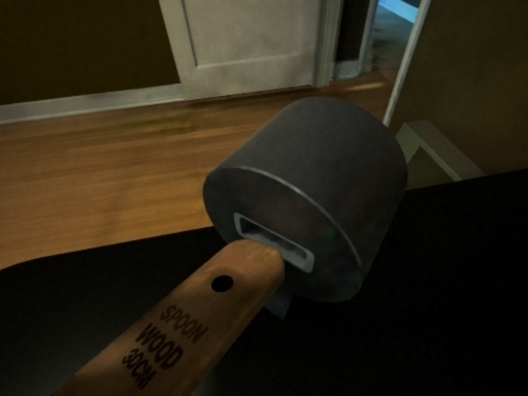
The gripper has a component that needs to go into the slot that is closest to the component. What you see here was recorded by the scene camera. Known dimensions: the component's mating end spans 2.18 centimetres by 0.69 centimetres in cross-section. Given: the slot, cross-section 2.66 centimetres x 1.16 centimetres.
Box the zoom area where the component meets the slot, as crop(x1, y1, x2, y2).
crop(120, 126, 390, 396)
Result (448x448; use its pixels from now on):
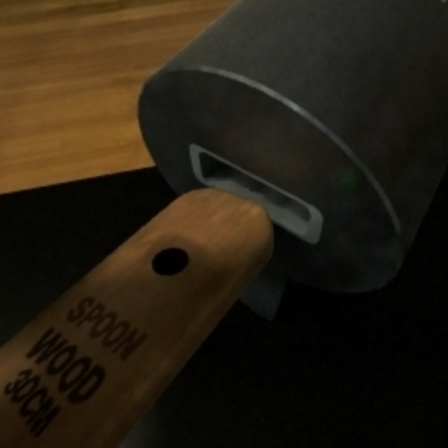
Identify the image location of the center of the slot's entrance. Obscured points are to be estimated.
(251, 193)
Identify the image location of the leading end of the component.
(242, 205)
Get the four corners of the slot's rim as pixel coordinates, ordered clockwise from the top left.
(197, 148), (311, 208), (307, 239), (202, 180)
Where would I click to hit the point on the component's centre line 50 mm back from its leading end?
(16, 430)
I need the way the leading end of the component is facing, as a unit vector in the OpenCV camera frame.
[0.56, -0.42, 0.71]
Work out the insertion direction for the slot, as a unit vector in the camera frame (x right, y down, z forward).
[0.56, -0.63, 0.54]
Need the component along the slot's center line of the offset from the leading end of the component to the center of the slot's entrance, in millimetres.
3.5 mm
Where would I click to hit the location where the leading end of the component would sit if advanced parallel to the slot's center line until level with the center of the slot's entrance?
(251, 193)
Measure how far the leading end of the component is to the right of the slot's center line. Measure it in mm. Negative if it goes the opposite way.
0.0
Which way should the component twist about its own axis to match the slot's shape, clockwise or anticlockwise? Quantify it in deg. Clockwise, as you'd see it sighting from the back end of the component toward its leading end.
Clockwise, 12 deg
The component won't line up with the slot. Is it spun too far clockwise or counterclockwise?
It's spun 12° too far counterclockwise.
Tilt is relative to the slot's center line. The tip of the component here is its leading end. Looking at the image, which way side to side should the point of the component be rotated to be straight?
Left
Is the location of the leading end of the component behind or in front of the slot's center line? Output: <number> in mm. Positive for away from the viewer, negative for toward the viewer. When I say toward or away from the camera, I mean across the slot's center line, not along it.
0.0
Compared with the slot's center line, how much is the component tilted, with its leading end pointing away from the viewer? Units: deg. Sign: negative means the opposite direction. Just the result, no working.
14
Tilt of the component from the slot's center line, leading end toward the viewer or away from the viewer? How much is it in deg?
Away, 14 deg
